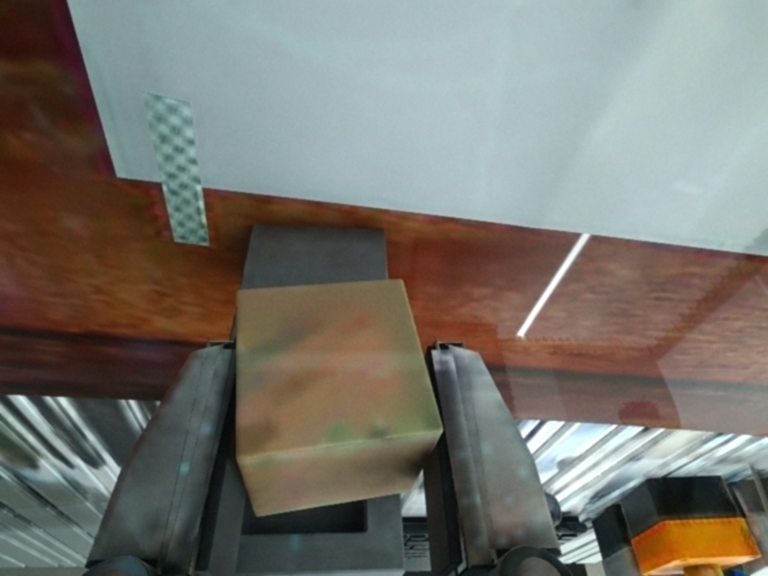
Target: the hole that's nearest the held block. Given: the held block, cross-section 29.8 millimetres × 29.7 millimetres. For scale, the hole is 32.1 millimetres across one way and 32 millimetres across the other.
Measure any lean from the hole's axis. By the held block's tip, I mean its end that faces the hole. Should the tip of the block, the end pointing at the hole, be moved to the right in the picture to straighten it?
Yes

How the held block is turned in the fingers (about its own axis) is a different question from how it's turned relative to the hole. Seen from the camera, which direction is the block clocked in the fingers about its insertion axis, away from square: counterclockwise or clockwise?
counterclockwise

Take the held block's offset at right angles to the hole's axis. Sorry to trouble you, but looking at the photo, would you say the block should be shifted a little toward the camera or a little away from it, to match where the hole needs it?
away

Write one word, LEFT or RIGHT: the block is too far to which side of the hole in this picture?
RIGHT

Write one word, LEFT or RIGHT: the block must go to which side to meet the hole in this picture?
LEFT

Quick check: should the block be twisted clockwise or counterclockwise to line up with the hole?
clockwise

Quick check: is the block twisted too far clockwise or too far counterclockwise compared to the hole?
counterclockwise

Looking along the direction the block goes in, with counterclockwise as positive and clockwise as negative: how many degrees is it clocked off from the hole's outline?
9°
